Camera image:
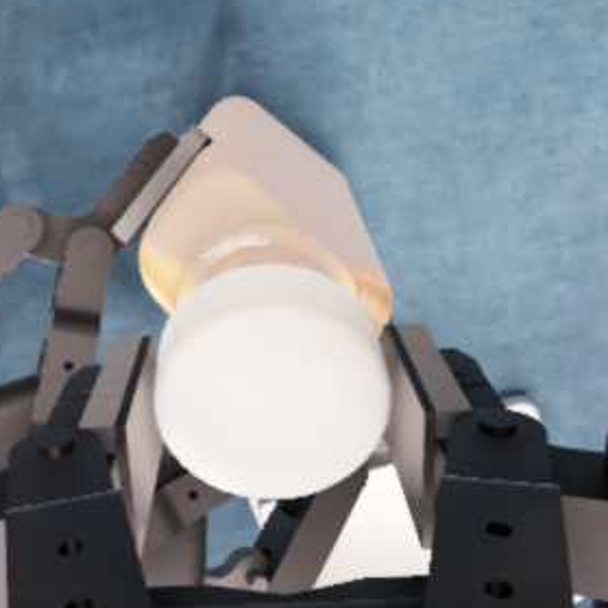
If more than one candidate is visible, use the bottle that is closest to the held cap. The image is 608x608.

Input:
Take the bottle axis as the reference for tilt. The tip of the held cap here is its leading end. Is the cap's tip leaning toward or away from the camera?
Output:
It's leaning toward the camera.
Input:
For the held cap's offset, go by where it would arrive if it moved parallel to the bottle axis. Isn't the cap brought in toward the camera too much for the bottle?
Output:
Yes
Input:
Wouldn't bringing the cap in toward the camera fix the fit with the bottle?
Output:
No
